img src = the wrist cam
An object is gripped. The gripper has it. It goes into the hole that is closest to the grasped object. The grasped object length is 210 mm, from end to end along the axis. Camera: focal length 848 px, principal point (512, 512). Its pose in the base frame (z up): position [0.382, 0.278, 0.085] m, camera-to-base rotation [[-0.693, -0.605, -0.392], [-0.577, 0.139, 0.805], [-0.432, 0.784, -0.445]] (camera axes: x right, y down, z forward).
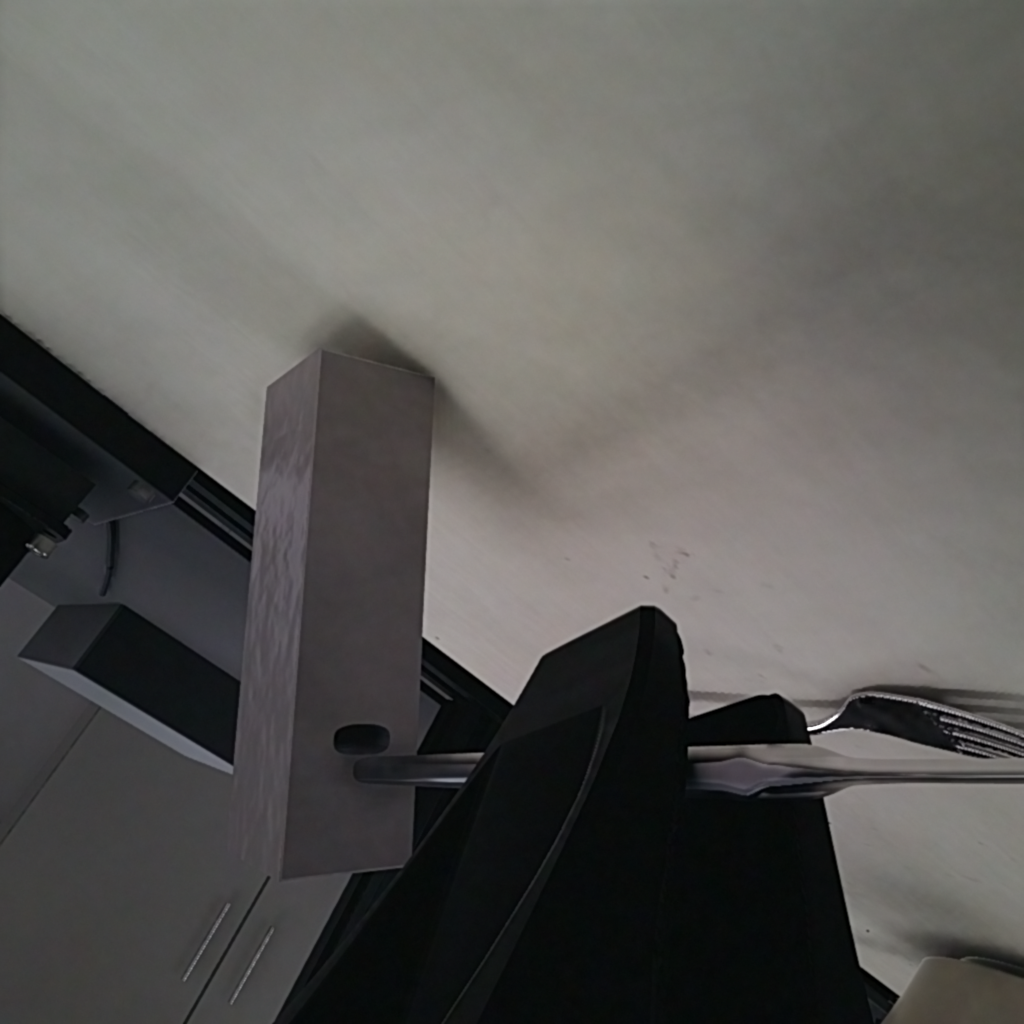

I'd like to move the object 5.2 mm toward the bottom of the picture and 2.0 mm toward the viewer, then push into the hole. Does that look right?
Not yet. That move goes the wrong way. Swing the object's back end 5 degrees toward the bottom of the picture and 8 degrees away from the viewer, pivoting on its leading end. Shift the object 5.2 mm toward the top of the picture and 2.0 mm toward the viewer. Then guide it straight in.

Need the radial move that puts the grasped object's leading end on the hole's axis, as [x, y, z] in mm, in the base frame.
[3.5, 0.0, -4.4]

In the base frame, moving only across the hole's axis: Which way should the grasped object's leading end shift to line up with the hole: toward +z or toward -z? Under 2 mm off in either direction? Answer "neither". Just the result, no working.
-z

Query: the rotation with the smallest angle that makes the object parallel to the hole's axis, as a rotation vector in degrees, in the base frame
[-2, 0, -9]

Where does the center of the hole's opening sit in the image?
(362, 739)

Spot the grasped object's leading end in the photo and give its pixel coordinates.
(373, 769)

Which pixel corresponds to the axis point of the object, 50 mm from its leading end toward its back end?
(486, 768)

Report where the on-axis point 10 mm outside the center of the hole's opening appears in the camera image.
(385, 743)

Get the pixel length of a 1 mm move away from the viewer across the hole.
4.5

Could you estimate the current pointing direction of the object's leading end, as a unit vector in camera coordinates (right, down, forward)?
[-0.47, 0.26, 0.84]

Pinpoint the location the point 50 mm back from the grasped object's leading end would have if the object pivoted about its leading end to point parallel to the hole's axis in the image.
(523, 805)

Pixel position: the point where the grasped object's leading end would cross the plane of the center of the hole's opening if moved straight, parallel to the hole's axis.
(364, 767)
